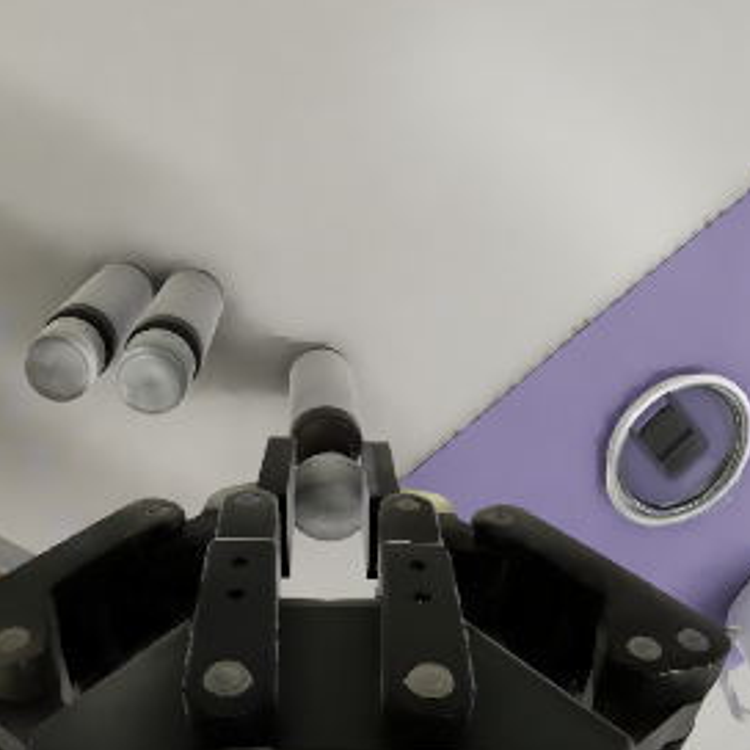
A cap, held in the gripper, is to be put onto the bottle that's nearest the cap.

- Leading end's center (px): x=329, y=483
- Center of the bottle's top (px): x=327, y=462
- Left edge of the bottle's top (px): x=300, y=464
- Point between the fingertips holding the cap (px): x=329, y=473
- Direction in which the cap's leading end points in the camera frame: [-0.01, -0.61, 0.79]
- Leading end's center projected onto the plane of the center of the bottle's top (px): x=327, y=457
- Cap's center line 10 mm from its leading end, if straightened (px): x=331, y=504
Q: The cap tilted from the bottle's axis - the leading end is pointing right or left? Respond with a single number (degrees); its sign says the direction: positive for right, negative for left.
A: 3
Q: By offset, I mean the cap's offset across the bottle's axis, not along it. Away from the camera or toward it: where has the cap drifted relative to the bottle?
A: Toward it
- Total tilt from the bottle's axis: 4°
